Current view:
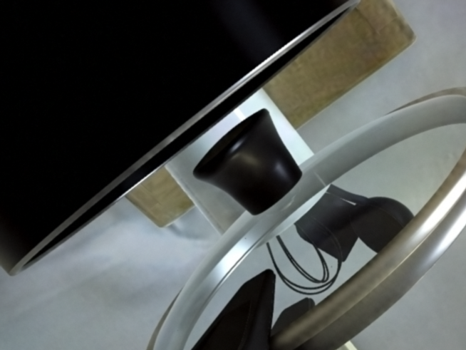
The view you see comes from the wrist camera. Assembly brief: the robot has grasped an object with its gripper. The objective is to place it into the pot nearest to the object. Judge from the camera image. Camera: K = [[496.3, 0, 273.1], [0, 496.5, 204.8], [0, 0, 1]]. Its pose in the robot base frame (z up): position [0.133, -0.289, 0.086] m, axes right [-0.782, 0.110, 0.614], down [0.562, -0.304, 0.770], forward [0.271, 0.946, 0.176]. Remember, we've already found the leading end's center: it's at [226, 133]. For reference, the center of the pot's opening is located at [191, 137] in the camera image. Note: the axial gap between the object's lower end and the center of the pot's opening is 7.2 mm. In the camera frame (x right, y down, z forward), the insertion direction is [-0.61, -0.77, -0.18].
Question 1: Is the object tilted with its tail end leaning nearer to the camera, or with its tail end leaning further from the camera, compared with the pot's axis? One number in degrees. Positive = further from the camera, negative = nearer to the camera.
+1
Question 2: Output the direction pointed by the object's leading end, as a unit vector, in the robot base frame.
[0.03, -0.02, -1.00]
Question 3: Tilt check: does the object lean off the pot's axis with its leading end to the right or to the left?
left
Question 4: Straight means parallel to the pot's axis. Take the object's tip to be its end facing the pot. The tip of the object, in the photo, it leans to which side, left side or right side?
left
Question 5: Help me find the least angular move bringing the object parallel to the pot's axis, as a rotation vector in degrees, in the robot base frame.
[1, 2, 0]
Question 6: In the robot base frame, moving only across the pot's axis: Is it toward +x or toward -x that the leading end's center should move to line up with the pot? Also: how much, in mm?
+x, 11.4 mm
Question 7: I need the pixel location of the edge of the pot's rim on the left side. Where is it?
[34, 262]
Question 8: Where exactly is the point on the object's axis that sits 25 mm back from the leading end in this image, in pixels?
[266, 180]
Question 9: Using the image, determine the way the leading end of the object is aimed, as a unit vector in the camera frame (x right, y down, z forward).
[-0.64, -0.74, -0.19]
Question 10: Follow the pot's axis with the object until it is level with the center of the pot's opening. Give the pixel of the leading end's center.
[214, 119]
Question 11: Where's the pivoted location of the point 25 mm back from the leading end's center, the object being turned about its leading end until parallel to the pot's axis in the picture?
[264, 182]
